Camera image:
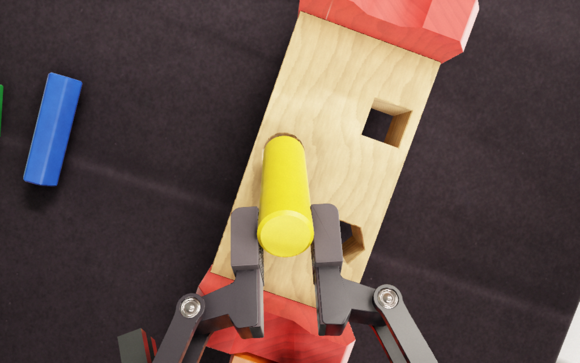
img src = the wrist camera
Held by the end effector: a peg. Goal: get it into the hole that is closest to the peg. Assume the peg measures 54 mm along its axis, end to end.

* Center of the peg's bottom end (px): [284, 154]
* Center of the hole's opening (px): [283, 154]
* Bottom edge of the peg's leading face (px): [284, 172]
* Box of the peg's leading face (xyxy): [263, 134, 304, 172]
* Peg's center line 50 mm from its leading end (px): [285, 228]
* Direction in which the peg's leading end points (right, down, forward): [-0.02, -0.47, 0.88]
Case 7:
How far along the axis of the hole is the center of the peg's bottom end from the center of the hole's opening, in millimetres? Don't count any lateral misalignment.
Hard to tell from nearly end-on: about 0 to 17 mm. A look from the side would settle it.
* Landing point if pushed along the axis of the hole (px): [284, 153]
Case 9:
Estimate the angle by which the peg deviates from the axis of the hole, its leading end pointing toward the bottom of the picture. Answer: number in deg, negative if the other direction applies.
-24
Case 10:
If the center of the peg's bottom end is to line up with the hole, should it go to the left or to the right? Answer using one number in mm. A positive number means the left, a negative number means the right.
0.3
